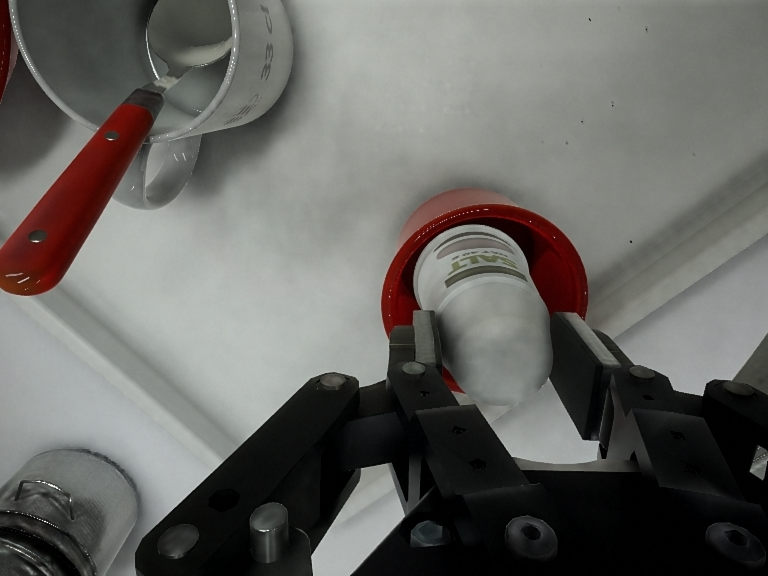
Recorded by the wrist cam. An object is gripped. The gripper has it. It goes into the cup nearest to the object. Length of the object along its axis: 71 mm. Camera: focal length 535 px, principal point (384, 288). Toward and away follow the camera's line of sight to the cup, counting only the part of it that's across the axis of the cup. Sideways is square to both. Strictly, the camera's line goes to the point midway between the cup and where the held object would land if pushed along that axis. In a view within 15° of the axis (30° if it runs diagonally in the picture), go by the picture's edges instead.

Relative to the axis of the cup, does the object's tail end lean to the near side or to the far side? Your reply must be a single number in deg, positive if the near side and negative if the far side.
-1
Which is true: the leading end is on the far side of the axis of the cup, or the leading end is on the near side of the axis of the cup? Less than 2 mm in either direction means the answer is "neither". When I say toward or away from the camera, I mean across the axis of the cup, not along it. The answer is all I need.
near side
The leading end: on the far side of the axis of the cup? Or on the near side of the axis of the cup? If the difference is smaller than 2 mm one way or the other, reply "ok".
near side
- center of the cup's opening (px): (483, 305)
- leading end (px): (470, 279)
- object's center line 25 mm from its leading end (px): (479, 304)
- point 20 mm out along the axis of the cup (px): (491, 324)
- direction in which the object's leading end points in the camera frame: [0.02, -0.36, 0.93]
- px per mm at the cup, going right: 2.3
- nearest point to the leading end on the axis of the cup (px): (490, 324)
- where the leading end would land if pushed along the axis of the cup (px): (464, 264)
